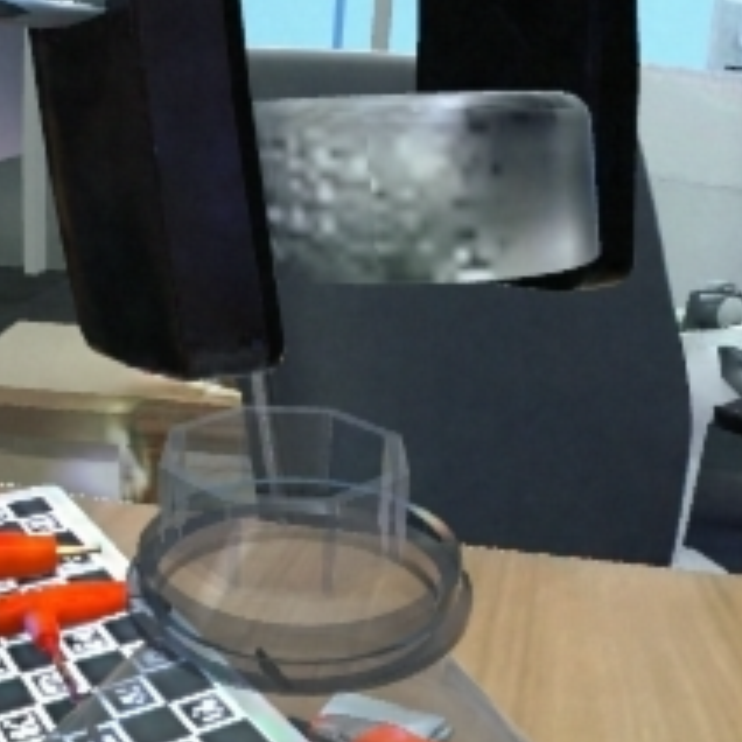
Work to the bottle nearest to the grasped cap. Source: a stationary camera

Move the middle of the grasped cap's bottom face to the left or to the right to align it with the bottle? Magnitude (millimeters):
9.3 mm left
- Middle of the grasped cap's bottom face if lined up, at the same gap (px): (292, 232)
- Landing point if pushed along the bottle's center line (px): (398, 478)
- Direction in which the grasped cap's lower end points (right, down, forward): [0.03, 0.95, 0.31]
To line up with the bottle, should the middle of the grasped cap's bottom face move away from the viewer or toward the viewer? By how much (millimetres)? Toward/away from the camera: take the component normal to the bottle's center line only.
4.3 mm away
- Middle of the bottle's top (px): (283, 450)
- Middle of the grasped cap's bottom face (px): (416, 251)
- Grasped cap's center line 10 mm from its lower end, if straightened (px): (427, 114)
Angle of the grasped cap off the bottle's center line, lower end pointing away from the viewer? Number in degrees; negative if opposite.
-3
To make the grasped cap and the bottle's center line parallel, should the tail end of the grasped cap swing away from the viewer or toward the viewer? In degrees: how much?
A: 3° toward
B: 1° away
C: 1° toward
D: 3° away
A
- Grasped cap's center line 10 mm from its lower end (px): (412, 113)
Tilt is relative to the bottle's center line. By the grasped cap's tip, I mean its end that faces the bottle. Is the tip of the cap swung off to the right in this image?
Yes.
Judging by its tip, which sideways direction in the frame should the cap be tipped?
Left
